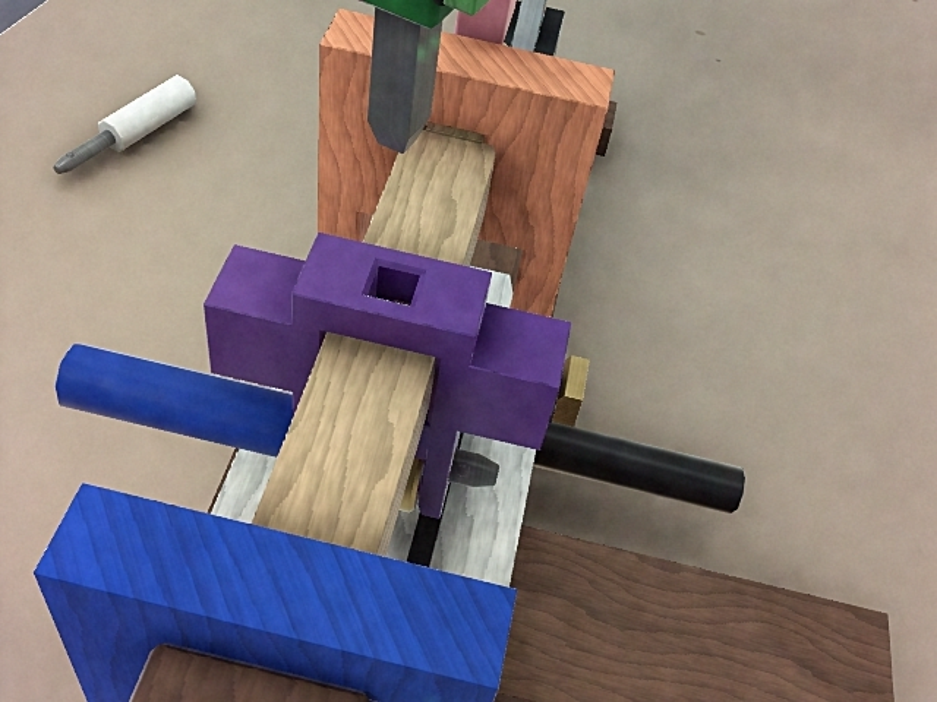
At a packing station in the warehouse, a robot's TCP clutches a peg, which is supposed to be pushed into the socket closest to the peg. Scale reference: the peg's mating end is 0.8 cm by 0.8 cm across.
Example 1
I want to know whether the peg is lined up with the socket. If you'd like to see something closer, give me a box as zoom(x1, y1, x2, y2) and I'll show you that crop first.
zoom(170, 0, 660, 490)
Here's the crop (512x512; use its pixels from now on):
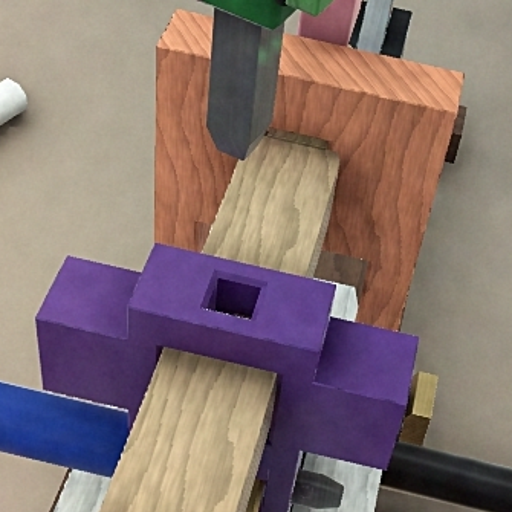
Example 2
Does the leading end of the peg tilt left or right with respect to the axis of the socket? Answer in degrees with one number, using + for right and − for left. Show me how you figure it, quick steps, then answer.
Leading end at (237, 148)
20 mm back along its center line: (247, 42)
If it were straight, that would be at (246, 41)
The difference has a component of 1.0 px right
At about 6.73 px/mm, that's 1.0 / 6.73 = 0.1 mm
Its back end leans asin(0.1 / 20) = 0° that way
So: 0
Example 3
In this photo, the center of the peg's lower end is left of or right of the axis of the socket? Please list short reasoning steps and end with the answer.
Leading end at (237, 148), socket at (234, 294)
Gap along the axis ≈ 33.4 mm
Pushed straight in, it lands at (224, 289)
Its miss has a component of 9.9 px left
Scale that way ≈ 5.37 px/mm
Offset = 9.9 / 5.37 = 1.8 mm
So: left
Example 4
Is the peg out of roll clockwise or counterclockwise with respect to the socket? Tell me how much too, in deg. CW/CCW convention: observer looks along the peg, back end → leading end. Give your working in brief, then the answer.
Across its leading end, its midline runs from (221, 141) to (252, 155)
Matched to the socket, that would run from (219, 144) to (254, 152)
So it's rolled about 16° clockwise
So: clockwise, 16°
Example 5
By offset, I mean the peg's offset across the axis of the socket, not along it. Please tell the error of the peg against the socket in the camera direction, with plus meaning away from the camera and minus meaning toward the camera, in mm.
+1.0 mm
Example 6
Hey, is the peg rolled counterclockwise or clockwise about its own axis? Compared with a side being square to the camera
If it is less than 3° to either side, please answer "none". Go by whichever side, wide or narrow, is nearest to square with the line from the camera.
clockwise
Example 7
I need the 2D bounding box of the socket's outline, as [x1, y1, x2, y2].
[203, 272, 264, 318]
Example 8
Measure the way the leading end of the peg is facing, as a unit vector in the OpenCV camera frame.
[-0.13, 0.64, 0.76]
